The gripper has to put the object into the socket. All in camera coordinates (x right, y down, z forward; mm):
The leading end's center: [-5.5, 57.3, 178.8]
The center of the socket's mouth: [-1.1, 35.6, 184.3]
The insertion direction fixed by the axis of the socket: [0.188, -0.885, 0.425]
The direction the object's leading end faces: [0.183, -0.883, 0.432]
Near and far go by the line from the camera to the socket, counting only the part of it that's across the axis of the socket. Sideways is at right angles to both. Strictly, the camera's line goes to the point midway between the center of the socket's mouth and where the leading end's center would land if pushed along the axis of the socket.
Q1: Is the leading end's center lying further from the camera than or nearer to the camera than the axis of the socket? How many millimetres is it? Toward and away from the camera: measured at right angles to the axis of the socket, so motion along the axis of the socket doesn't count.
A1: Further, 4 mm
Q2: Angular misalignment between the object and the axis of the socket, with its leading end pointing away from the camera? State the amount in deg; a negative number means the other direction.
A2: 0
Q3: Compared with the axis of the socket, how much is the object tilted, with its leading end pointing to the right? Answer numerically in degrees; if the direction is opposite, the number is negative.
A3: 0
